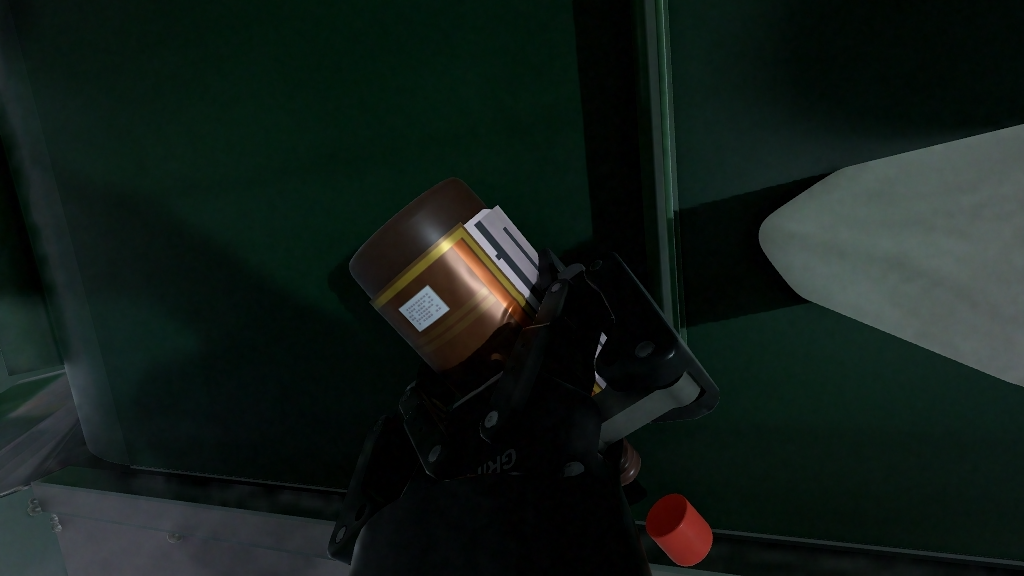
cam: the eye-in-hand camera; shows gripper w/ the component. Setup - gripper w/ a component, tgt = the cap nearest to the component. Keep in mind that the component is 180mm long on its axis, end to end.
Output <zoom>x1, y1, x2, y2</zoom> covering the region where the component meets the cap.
<zoom>560, 420, 690, 550</zoom>
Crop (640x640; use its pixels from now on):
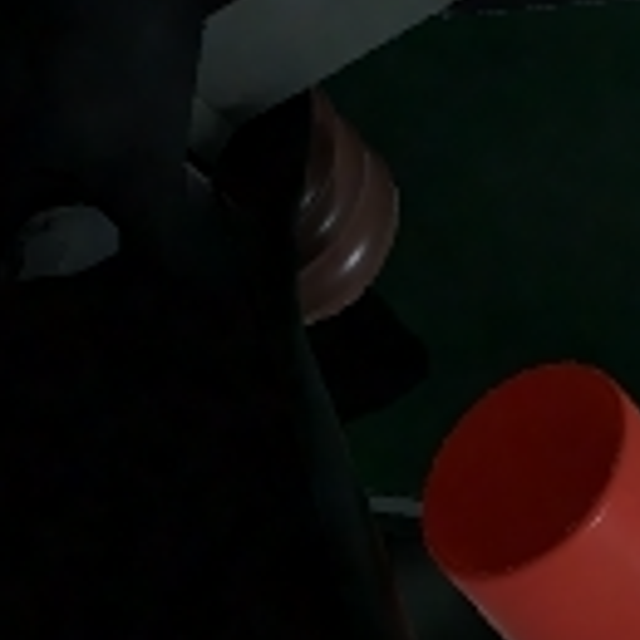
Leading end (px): (313, 239)
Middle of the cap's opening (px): (520, 465)
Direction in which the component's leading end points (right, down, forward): [0.64, 0.74, 0.19]
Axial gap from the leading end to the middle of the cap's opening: 28 mm
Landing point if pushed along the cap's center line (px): (484, 429)
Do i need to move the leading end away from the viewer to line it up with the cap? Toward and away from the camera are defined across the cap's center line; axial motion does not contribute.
No
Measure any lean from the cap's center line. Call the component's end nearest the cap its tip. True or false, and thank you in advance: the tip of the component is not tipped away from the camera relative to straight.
False
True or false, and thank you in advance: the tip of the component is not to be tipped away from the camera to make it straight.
True
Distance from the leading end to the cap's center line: 9 mm
